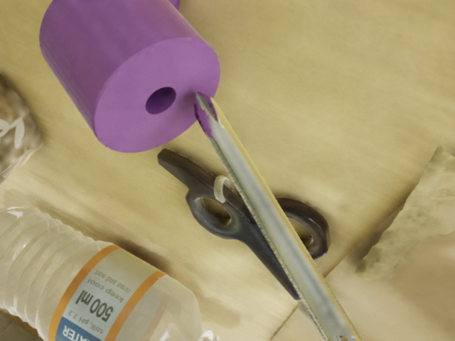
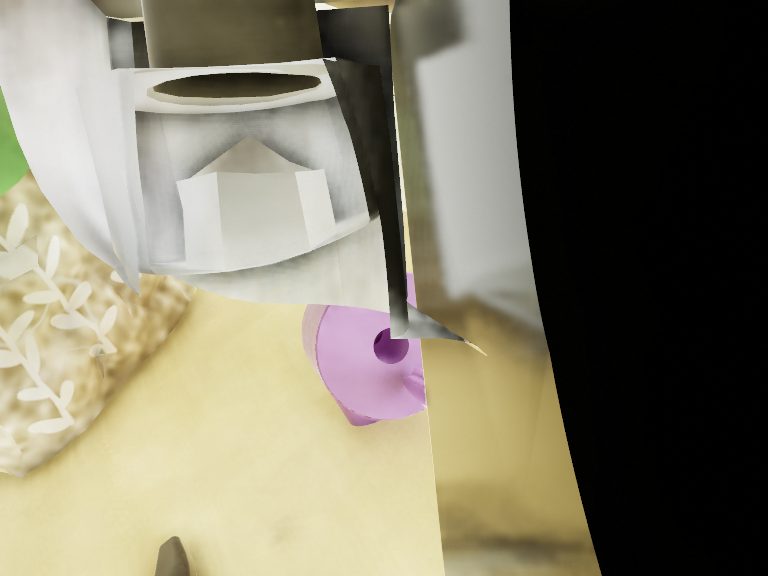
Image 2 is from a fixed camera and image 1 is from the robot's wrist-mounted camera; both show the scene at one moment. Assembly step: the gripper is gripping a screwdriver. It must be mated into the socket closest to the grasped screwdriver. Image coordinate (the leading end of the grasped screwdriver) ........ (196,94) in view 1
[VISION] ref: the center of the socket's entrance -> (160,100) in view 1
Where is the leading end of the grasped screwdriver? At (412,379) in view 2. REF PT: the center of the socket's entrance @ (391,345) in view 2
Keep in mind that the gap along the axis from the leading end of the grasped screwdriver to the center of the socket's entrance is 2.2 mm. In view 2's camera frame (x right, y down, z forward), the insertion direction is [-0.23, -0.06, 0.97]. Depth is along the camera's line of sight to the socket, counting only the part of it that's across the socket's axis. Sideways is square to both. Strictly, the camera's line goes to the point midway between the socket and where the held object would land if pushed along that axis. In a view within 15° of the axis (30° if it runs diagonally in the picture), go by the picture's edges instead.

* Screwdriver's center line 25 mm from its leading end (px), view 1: (244,175)
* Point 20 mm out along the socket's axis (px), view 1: (207,159)
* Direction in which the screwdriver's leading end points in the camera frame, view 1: [-0.45, -0.77, 0.45]
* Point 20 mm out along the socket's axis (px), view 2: (415,360)
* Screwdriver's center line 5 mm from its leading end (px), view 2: (416,381)
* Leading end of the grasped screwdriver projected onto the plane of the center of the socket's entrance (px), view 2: (410,377)
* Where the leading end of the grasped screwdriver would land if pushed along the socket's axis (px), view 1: (191,88)

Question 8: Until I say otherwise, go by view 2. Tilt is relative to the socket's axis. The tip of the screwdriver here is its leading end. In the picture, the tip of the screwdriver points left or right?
right

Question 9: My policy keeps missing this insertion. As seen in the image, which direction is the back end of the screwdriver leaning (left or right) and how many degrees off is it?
Left, 6.1 degrees

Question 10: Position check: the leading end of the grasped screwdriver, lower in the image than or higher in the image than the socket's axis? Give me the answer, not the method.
Lower

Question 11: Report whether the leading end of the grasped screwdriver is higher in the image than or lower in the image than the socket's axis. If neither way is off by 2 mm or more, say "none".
Lower
